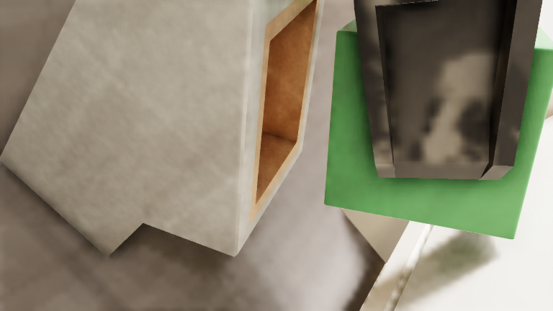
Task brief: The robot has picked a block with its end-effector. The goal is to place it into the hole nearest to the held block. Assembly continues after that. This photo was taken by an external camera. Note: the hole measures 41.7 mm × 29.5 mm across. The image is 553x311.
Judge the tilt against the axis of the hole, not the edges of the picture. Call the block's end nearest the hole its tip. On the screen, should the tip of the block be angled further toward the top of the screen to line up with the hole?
Yes

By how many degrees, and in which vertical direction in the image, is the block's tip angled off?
8° down

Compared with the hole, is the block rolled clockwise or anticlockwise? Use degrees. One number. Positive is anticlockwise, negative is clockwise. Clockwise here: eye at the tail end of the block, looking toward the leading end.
-11

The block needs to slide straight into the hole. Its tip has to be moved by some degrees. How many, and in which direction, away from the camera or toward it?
2 degrees, toward the camera.

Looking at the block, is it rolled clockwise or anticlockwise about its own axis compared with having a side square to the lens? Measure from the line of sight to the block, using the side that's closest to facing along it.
Anticlockwise

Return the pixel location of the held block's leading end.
[342, 106]

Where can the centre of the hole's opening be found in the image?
[286, 101]

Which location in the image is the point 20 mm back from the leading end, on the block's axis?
[433, 118]

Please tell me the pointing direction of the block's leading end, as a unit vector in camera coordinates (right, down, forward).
[-0.95, -0.15, 0.29]

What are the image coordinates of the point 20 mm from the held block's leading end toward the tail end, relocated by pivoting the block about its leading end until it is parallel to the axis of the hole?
[430, 131]

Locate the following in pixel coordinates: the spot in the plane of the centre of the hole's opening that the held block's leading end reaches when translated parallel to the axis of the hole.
[288, 91]
